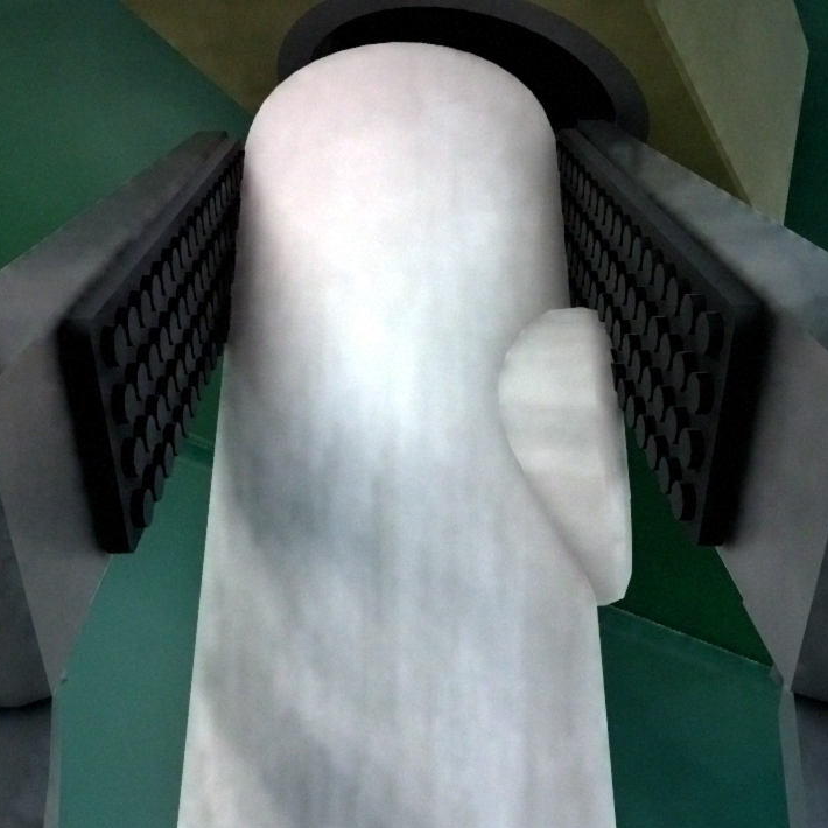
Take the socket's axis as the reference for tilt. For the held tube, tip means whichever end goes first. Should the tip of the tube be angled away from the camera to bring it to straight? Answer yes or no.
no
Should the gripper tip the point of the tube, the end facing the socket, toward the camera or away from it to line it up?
Toward the camera
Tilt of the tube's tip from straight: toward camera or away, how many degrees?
Away, 12.3°
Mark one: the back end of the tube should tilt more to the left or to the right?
left
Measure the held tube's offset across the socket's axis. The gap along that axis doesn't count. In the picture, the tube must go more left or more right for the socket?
More right
